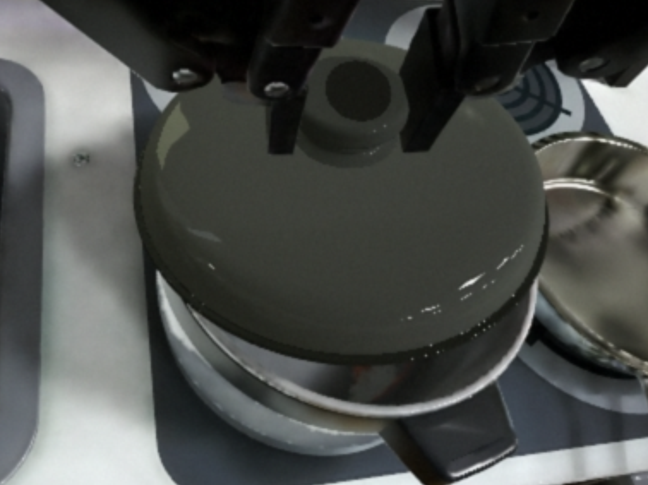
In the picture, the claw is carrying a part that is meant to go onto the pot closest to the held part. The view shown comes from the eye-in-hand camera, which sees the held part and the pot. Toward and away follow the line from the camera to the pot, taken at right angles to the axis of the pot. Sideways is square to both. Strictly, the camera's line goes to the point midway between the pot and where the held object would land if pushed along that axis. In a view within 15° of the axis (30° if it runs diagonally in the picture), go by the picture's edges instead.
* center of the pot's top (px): (355, 217)
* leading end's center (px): (335, 182)
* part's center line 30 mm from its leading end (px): (347, 105)
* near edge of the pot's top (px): (265, 380)
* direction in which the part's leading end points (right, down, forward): [0.00, 0.66, 0.75]
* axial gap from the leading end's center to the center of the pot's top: 14.1 mm
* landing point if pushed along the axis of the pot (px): (322, 207)
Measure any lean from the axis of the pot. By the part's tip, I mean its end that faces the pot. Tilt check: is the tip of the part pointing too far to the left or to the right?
right
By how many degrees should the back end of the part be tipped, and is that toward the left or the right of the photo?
13°, toward the right.
